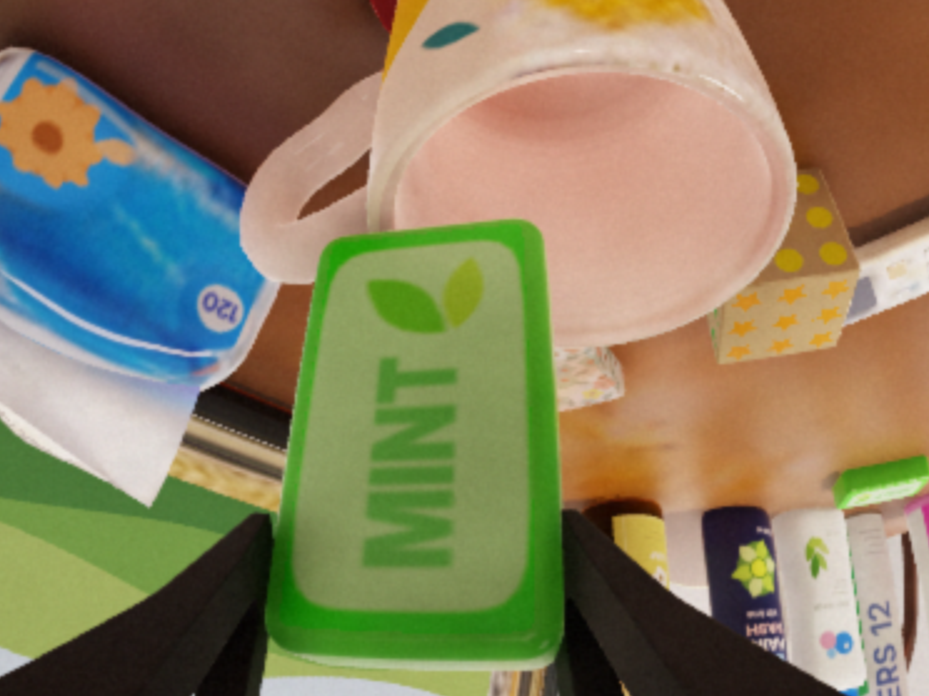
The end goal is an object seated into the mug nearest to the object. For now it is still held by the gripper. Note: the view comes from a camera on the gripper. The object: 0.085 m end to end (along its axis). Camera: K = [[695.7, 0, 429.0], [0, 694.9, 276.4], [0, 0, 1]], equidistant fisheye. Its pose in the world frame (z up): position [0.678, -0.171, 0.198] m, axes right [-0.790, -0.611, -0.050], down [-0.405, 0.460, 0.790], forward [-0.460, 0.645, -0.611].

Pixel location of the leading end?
(437, 254)

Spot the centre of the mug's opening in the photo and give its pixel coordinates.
(586, 236)

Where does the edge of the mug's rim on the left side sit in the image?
(389, 243)

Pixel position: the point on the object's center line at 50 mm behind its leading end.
(427, 473)

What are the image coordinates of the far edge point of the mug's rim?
(576, 343)

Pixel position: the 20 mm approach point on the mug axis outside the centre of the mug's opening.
(596, 314)

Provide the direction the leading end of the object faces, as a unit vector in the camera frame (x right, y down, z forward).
[0.04, -0.80, 0.60]

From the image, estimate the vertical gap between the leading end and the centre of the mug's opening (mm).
0.9 mm

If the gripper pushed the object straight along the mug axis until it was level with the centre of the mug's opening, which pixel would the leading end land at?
(437, 251)

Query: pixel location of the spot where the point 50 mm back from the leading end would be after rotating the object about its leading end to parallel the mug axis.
(425, 472)

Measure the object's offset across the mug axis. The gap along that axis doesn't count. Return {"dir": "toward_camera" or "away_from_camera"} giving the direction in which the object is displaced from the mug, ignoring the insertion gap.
{"dir": "away_from_camera"}

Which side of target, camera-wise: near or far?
Far.

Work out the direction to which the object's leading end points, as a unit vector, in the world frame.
[0.01, 0.00, -1.00]

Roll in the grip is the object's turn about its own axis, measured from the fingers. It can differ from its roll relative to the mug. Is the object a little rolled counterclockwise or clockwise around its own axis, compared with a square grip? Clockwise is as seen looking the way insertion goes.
Counterclockwise

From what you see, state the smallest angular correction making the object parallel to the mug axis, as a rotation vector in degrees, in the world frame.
[0, 1, 0]

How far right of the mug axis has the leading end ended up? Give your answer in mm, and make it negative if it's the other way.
-32.3

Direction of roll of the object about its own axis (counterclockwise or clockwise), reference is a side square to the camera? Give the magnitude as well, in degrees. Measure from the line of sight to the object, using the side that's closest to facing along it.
Counterclockwise, 13°
